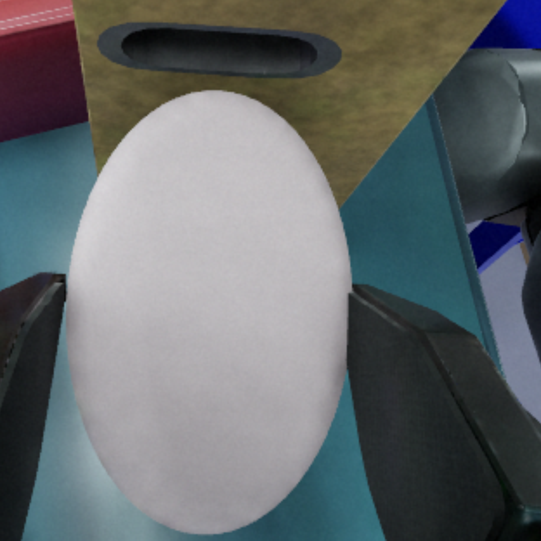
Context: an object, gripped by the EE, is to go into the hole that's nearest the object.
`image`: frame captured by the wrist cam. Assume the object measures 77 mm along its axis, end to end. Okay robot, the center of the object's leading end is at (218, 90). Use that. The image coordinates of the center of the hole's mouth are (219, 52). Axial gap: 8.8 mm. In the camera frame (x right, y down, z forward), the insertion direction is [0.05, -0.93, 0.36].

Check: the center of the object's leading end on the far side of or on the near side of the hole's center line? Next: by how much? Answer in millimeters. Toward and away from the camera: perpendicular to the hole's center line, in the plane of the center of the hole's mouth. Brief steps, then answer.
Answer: Leading end at (218, 90), hole at (219, 52)
Gap along the axis ≈ 8.8 mm
Pushed straight in, it lands at (219, 51)
Its miss has a component of 0.9 px to the near side
Scale that way ≈ 3.35 px/mm
Offset = 0.9 / 3.35 = 0.3 mm
So: 0.3 mm to the near side
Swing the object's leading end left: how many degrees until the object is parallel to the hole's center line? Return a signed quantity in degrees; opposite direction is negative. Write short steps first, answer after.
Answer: Leading end at (218, 90)
50 mm back along its center line: (207, 368)
If it were straight, that would be at (211, 366)
The difference has a component of 4.3 px left
At about 6.14 px/mm, that's 4.3 / 6.14 = 0.7 mm
Its rear end leans asin(0.7 / 50) = 1° that way, so its leading end points right
So: 1
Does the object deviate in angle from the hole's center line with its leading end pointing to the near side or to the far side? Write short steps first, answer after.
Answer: If it were straight, the object would be seen about 56° from end-on
It's seen about 69° from end-on
Its rear end leans 69 - 56 = 13° to the far side, so its leading end points to the near side
So: Near side
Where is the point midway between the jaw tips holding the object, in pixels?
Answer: (209, 288)
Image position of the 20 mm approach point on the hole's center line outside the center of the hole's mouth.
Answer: (216, 145)
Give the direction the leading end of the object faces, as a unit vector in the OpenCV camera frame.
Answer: [0.05, -0.99, 0.14]
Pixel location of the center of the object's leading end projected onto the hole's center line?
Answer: (218, 91)
